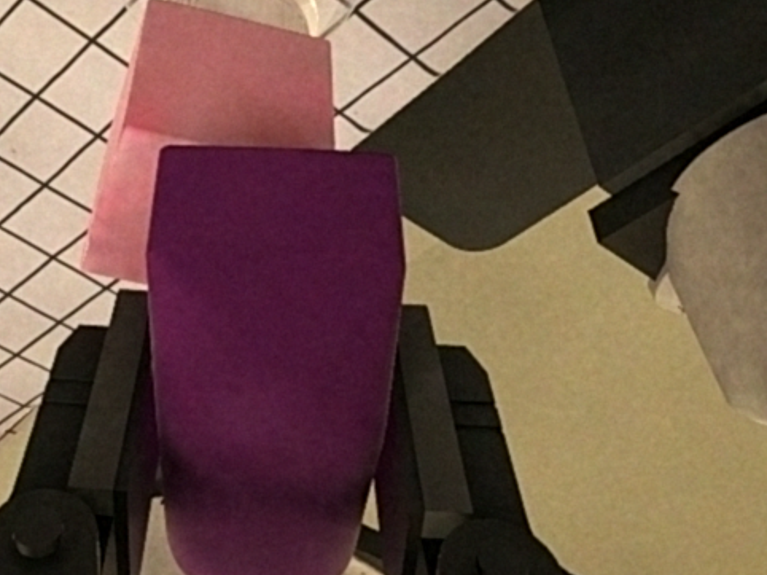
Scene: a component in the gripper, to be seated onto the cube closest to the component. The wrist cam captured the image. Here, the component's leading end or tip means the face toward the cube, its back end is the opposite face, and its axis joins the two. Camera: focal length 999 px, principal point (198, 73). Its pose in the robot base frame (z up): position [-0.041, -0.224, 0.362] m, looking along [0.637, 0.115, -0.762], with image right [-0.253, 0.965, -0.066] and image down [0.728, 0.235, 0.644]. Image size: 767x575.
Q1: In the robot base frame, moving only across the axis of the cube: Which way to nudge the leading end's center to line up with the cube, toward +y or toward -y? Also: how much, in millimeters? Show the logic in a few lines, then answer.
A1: Move to the right ≈ -11.0 mm, along [-0.24, 0.97, 0.00]
Move away from the viewer ≈ -0.1 mm, along [0.97, 0.24, 0.00]
y: -11.0 × 0.97 + -0.1 × 0.24 = -10.7 mm
Answer: 10.7 mm -y

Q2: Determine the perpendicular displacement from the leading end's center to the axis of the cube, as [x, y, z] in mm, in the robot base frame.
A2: [2.6, -10.7, 0.0]

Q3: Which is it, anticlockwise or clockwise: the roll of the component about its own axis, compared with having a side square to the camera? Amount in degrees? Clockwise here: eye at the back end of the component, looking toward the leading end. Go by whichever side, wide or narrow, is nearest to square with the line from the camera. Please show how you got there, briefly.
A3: Across its leading end, its midline runs from (167, 276) to (372, 288)
Square to the camera, that would run from (167, 277) to (372, 287)
So it's rolled about 1° clockwise
Answer: 1 degree clockwise

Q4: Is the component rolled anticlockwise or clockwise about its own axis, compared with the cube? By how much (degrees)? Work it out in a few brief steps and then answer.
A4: Across its leading end, its midline runs from (167, 276) to (372, 288)
Matched to the cube, that would run from (169, 261) to (366, 302)
So it's rolled about 15° anticlockwise
Answer: 15 degrees anticlockwise

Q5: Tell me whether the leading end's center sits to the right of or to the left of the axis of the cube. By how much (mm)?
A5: 11.0 mm right

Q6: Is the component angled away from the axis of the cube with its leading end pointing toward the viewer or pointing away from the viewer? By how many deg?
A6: 4 degrees toward

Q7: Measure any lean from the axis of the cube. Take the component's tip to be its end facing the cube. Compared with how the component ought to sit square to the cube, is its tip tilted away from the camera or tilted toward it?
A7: Toward it

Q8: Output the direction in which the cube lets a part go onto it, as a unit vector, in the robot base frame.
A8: [0.00, 0.00, -1.00]
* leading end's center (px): (269, 282)
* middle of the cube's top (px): (200, 229)
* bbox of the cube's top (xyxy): [77, 127, 340, 315]
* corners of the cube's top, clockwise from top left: (119, 127), (340, 179), (269, 315), (77, 273)
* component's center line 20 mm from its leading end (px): (265, 405)
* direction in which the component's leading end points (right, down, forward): [0.08, -0.70, 0.71]
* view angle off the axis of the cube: 49 degrees
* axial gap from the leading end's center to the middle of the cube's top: 9.6 mm
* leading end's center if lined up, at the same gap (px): (196, 277)
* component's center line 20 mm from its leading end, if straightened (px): (267, 400)
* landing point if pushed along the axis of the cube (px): (269, 233)
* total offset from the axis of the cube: 11.0 mm
